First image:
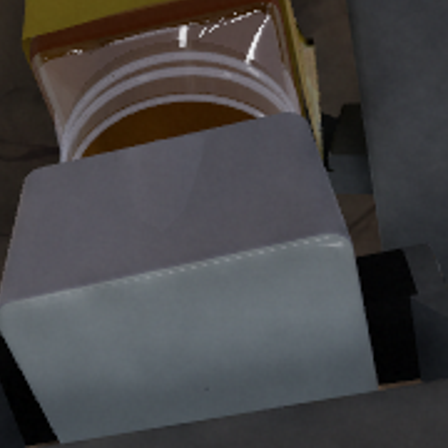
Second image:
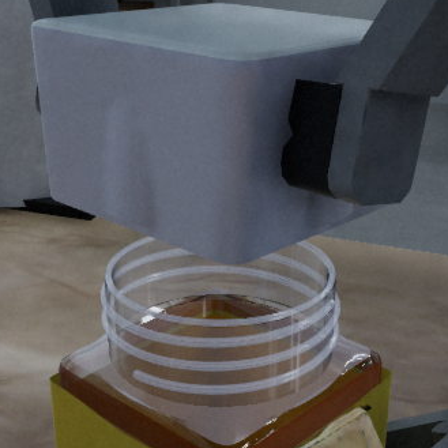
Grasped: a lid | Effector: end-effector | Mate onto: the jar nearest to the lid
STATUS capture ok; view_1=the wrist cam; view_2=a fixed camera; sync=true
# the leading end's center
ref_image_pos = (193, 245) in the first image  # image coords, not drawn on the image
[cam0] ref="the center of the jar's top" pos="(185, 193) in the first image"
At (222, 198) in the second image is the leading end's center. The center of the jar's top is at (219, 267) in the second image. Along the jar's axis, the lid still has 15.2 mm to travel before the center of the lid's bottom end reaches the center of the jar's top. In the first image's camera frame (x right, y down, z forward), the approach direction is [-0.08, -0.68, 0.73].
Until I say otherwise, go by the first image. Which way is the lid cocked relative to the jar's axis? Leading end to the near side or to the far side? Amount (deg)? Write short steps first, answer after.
If it were straight, the lid would be seen about 45° from end-on
It's seen about 42° from end-on
Its rear end leans 45 - 42 = 3° to the near side, so its leading end points to the far side
Final answer: 3° to the far side
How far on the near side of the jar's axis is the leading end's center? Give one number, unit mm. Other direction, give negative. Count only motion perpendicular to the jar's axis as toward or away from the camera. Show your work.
The first image: leading end at (193, 245), jar at (185, 193)
The second image: leading end at (222, 198), jar at (219, 267)
Let g be the gap along the axis, d the offset away from the first image's camera, and s the offset to the right in the first image
s ≈ 0.5 mm
In the first image it looks 9.9 mm out along the axis: 0.67 g + 0.74 d = 9.9
In the second image it looks 13.8 mm out along the axis: 0.91 g - 0.26 d - 0.33 s = 13.8
Solving: g = 15.2 mm, d = -0.4 mm
Final answer: 0.4
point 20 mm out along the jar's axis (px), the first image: (192, 265)
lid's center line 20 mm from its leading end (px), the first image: (200, 322)
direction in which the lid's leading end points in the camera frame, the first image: [-0.07, -0.64, 0.76]
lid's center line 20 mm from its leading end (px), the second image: (226, 100)
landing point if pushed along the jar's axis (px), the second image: (223, 267)
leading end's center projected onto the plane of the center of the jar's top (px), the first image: (188, 191)
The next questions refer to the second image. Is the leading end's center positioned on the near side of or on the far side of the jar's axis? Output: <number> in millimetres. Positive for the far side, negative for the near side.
-0.1
